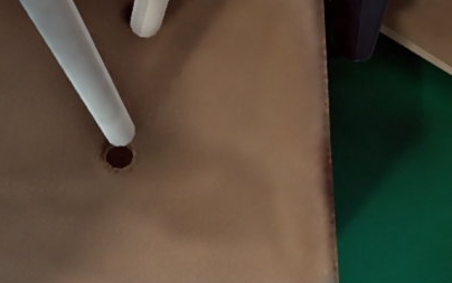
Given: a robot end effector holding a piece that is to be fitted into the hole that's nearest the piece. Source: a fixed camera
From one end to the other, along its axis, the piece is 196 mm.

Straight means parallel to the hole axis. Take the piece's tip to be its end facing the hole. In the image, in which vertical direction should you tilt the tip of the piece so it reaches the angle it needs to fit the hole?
Up
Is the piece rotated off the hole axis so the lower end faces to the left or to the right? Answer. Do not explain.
Right
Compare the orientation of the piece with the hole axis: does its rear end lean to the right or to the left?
Left
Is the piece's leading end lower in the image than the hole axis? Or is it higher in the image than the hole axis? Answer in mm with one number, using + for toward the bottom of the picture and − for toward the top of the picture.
-3.4
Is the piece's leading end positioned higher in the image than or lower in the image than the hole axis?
Higher
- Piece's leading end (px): (120, 132)
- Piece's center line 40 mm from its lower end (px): (74, 50)
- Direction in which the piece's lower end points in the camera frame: [0.04, 0.27, 0.96]
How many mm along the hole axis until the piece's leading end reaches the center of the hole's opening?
Hard to tell when looking along the axis: about 0 to 7 mm. A look from the side would settle it.
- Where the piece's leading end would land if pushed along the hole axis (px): (120, 133)
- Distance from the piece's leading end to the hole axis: 3.4 mm
